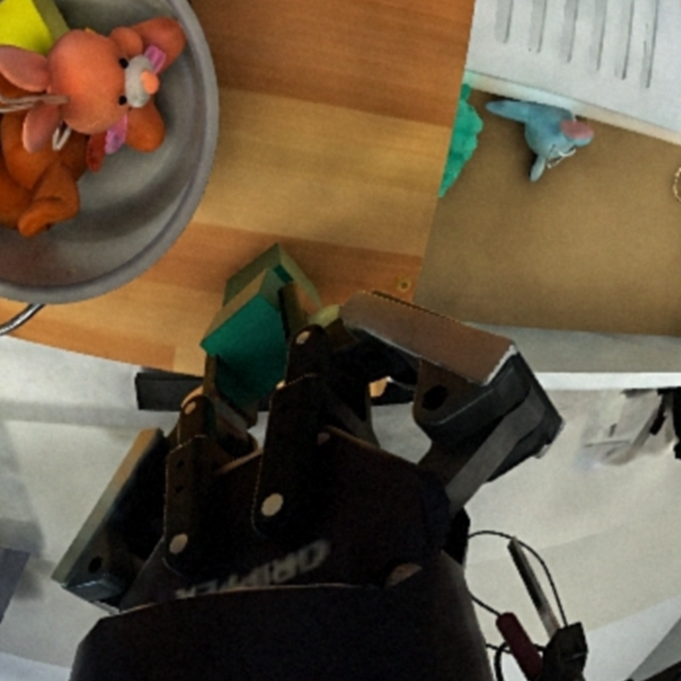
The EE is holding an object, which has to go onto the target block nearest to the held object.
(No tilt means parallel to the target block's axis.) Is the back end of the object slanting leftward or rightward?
It slants leftward.
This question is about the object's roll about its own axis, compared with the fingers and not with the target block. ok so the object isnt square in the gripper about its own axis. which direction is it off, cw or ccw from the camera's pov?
ccw
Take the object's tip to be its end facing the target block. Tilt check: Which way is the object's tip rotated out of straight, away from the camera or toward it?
The tip is rotated 3° away from the camera.
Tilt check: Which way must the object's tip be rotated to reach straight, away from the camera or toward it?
The tip must be rotated 3° toward the camera.
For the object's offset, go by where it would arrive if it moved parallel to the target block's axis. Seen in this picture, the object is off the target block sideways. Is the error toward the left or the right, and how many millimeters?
Toward the left, 2.5 mm
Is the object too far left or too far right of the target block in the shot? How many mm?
Left, 2.5 mm
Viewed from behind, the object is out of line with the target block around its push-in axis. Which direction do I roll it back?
Clockwise
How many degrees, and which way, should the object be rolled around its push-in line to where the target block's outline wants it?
7° clockwise.
